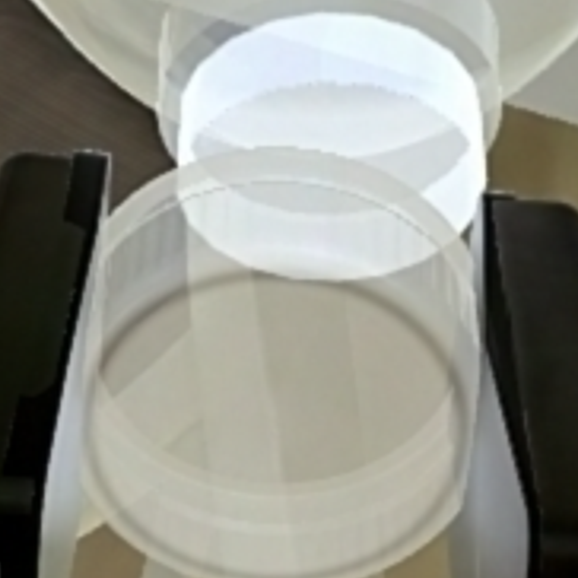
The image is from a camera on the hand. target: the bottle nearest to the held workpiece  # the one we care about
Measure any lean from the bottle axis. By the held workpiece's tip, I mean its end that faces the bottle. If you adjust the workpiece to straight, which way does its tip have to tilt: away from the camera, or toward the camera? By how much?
Toward the camera, 20.7 degrees
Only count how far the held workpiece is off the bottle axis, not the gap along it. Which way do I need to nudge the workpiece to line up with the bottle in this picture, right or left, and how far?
Right, 3.6 mm
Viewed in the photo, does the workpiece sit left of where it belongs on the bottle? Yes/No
Yes
